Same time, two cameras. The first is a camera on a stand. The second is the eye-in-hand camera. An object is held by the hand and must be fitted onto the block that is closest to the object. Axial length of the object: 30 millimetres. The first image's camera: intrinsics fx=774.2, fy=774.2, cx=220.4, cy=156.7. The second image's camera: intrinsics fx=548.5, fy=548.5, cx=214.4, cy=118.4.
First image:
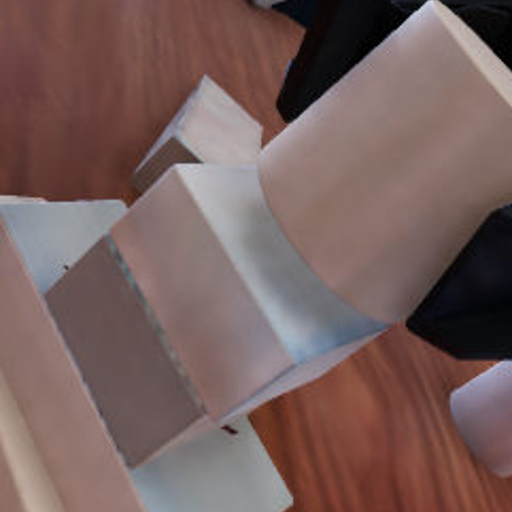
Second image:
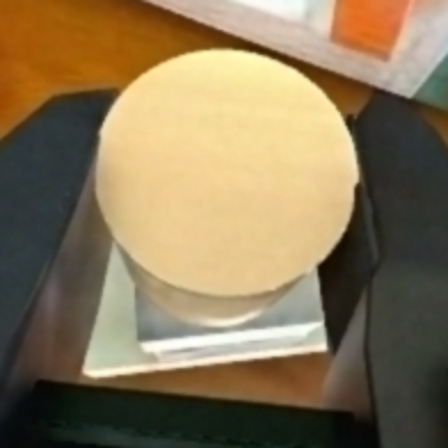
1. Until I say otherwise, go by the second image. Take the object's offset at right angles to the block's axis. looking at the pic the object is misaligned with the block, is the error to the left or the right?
to the left
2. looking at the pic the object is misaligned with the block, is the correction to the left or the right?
to the right
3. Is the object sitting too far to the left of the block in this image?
Yes
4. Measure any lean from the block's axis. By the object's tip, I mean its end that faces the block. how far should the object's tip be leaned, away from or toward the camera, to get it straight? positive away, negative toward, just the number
-2.4°
